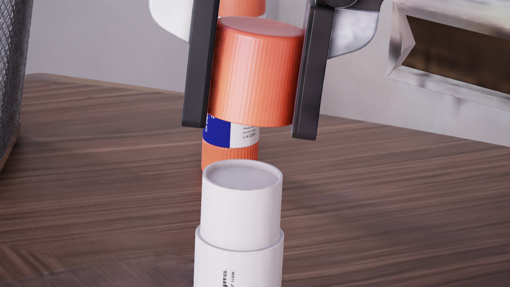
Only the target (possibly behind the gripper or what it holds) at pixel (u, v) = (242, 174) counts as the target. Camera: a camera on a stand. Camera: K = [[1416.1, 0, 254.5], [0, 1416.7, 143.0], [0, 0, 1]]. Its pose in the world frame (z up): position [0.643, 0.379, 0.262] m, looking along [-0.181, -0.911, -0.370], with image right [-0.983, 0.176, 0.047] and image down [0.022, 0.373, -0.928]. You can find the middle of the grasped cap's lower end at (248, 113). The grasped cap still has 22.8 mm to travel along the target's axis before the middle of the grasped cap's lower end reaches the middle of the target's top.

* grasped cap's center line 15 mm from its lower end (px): (256, 62)
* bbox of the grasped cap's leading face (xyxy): [201, 100, 295, 127]
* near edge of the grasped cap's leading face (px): (248, 125)
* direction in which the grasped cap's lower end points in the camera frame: [-0.14, 0.95, 0.27]
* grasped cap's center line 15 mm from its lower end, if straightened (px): (251, 63)
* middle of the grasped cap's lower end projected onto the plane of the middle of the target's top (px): (245, 187)

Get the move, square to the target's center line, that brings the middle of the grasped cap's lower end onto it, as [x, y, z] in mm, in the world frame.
[-0.9, -9.5, 0.0]

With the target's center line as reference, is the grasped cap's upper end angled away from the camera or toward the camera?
away

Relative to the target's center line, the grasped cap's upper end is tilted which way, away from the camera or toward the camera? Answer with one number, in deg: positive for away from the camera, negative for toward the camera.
6.0

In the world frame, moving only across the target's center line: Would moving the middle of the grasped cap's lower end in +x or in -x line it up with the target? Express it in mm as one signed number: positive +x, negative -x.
-0.9

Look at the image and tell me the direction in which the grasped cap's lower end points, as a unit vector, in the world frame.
[0.11, 0.09, -0.99]

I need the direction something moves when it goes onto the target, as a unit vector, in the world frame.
[0.00, 0.00, -1.00]

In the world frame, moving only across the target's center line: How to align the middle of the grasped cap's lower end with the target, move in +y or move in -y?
-y

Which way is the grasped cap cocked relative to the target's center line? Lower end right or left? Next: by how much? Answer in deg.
5.3° left

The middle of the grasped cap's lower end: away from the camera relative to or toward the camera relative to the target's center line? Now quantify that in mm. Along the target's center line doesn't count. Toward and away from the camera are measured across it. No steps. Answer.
9.5 mm toward
